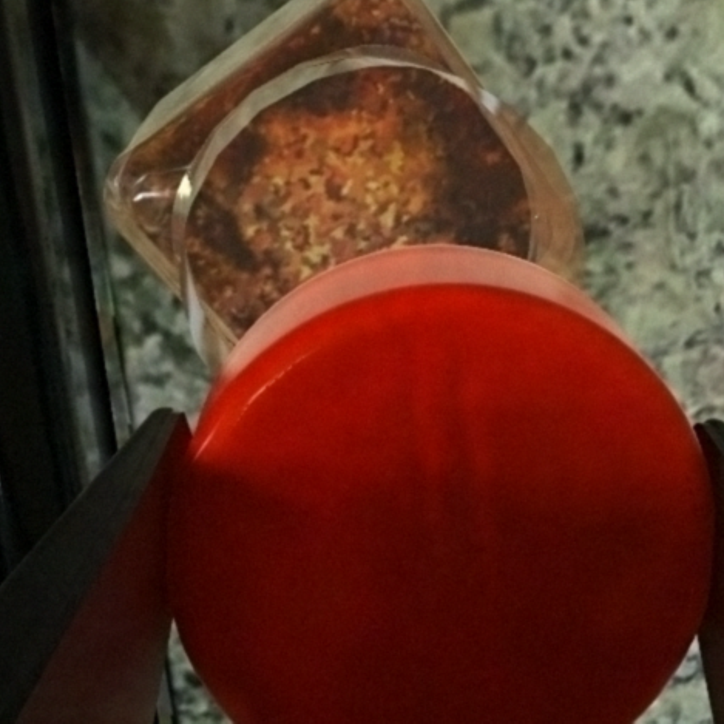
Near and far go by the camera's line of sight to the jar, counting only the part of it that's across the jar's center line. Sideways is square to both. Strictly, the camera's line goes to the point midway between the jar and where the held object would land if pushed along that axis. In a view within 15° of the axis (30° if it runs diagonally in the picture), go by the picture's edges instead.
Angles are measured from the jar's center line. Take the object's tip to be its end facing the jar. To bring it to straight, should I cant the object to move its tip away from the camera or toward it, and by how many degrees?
Tip toward the camera, 7°

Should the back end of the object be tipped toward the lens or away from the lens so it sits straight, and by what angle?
Away from the lens, 7°

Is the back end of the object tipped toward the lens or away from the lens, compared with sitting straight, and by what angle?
Toward the lens, 7°

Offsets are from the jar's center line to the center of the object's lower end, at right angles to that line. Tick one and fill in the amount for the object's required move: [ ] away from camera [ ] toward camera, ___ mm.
Toward camera, 22 mm

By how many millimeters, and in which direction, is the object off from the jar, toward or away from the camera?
22 mm away from the camera

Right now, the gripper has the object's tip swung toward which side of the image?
Right
